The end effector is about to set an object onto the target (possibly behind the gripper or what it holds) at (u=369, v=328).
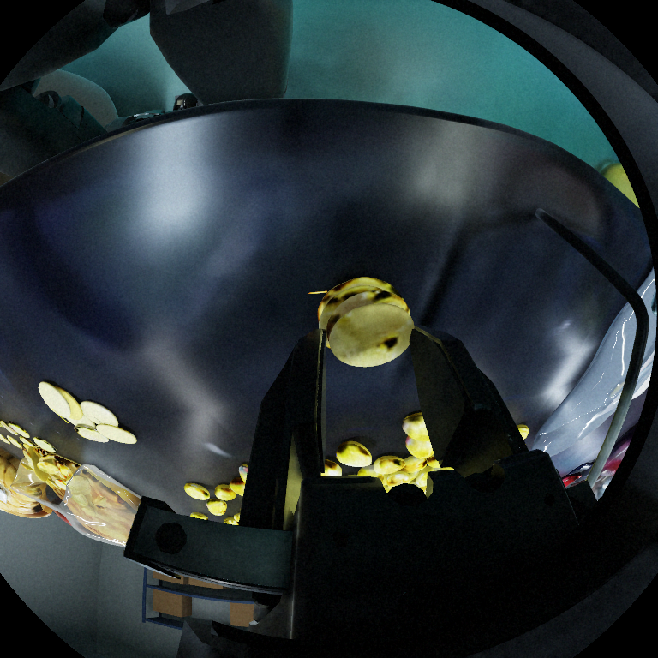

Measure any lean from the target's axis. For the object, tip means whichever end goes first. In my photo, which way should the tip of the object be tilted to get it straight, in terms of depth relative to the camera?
Away from the camera
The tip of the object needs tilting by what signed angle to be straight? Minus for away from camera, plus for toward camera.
-3.9°
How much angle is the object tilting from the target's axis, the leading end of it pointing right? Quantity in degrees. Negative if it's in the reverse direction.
1.4
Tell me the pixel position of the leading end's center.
(371, 334)
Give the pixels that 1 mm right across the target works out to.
2.6
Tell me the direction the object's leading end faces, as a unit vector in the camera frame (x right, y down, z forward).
[-0.10, -0.70, 0.71]
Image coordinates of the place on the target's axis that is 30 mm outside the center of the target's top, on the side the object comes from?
(388, 390)
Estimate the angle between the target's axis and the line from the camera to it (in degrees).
42.4°
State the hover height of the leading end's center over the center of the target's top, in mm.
2.8 mm
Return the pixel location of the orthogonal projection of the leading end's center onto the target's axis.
(371, 333)
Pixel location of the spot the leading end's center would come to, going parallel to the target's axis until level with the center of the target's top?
(370, 329)
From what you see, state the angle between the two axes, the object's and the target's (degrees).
4.2°
